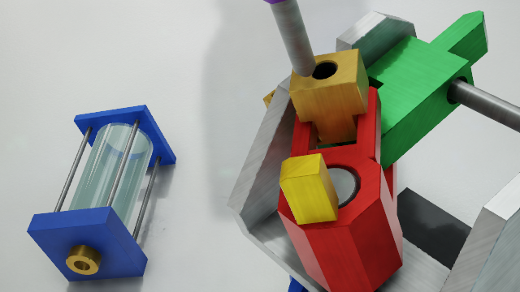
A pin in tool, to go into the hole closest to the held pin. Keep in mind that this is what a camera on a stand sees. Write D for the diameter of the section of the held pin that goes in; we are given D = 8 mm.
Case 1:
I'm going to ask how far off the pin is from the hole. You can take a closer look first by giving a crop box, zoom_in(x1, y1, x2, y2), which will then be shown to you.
zoom_in(250, 0, 380, 130)
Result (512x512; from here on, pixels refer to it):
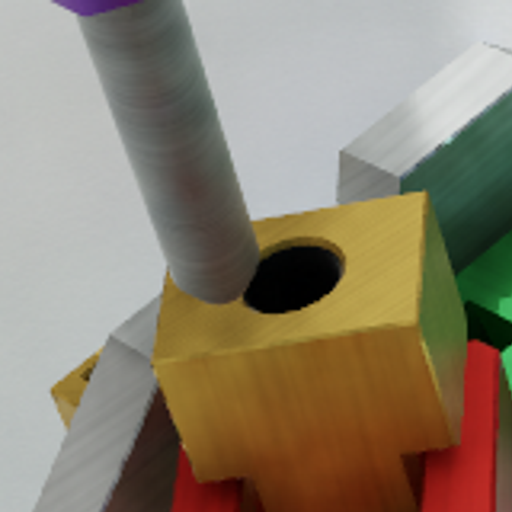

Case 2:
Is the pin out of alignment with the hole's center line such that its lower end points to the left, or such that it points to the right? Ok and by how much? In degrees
1° left

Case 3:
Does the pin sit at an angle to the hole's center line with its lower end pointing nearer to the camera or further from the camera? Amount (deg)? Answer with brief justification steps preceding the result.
If it were straight, the pin would be seen about 52° from end-on
It's seen about 30° from end-on
Its upper end leans 52 - 30 = 22° nearer to the camera, so its lower end points further from the camera
So: 22° further

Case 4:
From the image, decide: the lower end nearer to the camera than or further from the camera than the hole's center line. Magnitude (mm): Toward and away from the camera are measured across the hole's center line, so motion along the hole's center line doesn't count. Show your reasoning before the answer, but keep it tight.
Lower end at (221, 280), hole at (289, 275)
Gap along the axis ≈ 3.7 mm
Pushed straight in, it lands at (232, 311)
Its miss has a component of 14.4 px nearer to the camera
Scale that way ≈ 7.07 px/mm
Offset = 14.4 / 7.07 = 2.0 mm
So: 2.0 mm nearer
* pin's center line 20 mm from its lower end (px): (181, 163)
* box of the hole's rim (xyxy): [242, 241, 338, 309]
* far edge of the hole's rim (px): (279, 246)
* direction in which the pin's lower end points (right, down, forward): [0.21, 0.39, 0.90]
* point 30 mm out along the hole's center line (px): (194, 3)
